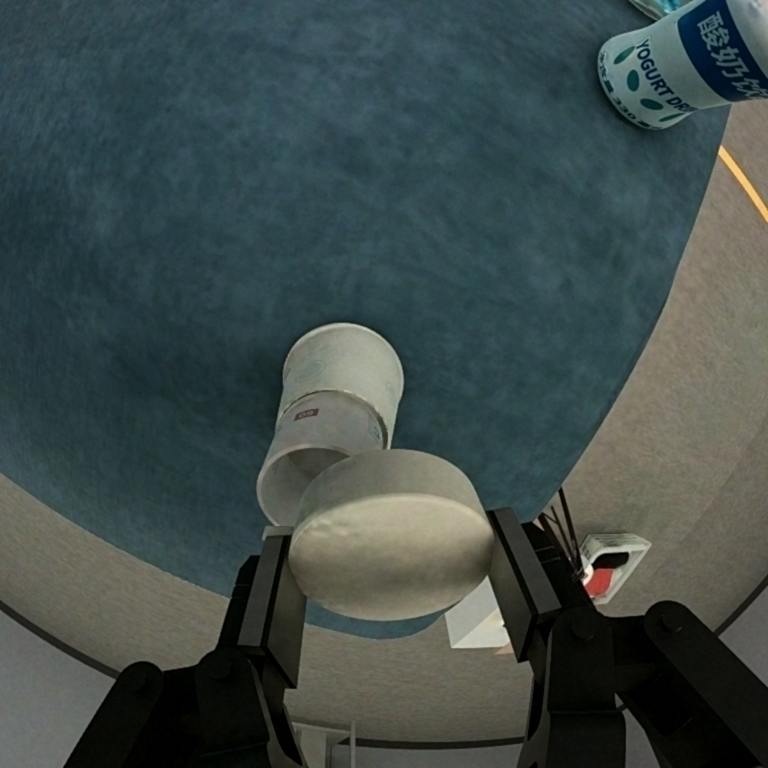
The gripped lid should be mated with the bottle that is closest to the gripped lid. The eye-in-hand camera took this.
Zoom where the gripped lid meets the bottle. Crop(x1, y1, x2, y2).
crop(120, 210, 540, 630)
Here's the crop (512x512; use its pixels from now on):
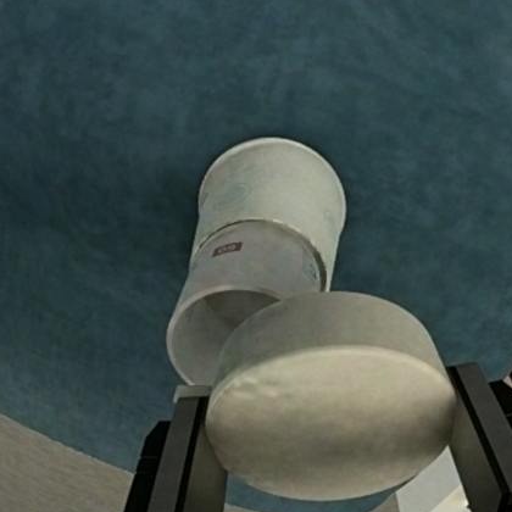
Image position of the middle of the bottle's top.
[243, 352]
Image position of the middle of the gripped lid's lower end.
[327, 379]
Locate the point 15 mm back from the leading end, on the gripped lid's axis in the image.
[332, 427]
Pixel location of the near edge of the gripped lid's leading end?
[340, 290]
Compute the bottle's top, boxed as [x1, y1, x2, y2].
[166, 284, 323, 407]
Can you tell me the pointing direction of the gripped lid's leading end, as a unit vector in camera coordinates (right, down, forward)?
[-0.06, -0.43, 0.90]
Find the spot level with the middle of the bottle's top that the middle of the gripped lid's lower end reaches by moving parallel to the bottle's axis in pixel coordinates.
[323, 317]
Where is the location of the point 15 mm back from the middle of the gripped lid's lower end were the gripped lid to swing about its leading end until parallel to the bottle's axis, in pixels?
[331, 424]
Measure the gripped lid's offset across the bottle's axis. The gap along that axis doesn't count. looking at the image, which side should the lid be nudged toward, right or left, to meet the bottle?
left
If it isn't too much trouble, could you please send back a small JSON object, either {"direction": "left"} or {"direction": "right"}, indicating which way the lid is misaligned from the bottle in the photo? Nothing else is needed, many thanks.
{"direction": "right"}
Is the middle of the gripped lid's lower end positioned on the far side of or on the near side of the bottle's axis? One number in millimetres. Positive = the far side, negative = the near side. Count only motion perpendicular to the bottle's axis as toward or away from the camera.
-15.0
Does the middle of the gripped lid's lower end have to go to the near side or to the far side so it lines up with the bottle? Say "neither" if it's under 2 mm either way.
Far side
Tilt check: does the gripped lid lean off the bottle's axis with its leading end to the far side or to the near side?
Near side
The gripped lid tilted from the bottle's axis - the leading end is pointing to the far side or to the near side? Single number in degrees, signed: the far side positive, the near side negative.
-4
